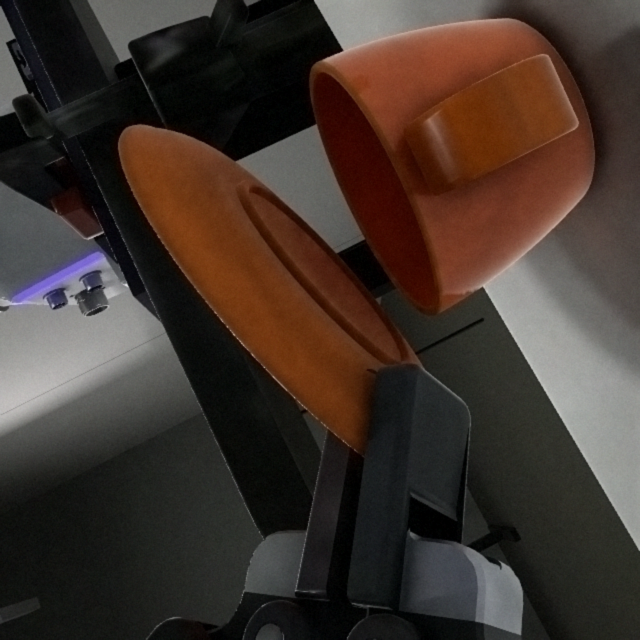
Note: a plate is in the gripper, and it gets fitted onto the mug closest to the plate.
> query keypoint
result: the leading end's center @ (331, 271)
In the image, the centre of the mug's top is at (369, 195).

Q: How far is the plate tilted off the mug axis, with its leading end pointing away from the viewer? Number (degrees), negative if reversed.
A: -15

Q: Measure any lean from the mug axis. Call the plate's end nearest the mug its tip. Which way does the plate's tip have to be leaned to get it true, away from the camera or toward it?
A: Away

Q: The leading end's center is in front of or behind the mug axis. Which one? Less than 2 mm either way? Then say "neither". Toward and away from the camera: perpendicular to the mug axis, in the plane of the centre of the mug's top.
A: in front

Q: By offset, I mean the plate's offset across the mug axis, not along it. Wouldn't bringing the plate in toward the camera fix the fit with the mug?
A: No

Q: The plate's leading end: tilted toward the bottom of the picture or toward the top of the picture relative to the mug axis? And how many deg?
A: 16 degrees up

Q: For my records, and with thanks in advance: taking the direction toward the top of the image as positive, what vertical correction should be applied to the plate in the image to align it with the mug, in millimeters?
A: +10.8 mm

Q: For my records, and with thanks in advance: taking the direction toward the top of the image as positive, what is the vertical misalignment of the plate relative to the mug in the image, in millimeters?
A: -10.8 mm
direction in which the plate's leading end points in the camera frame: [0.73, -0.65, -0.21]
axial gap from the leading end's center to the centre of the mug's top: 15.1 mm
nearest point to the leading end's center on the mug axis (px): (307, 226)
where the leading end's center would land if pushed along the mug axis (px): (394, 240)
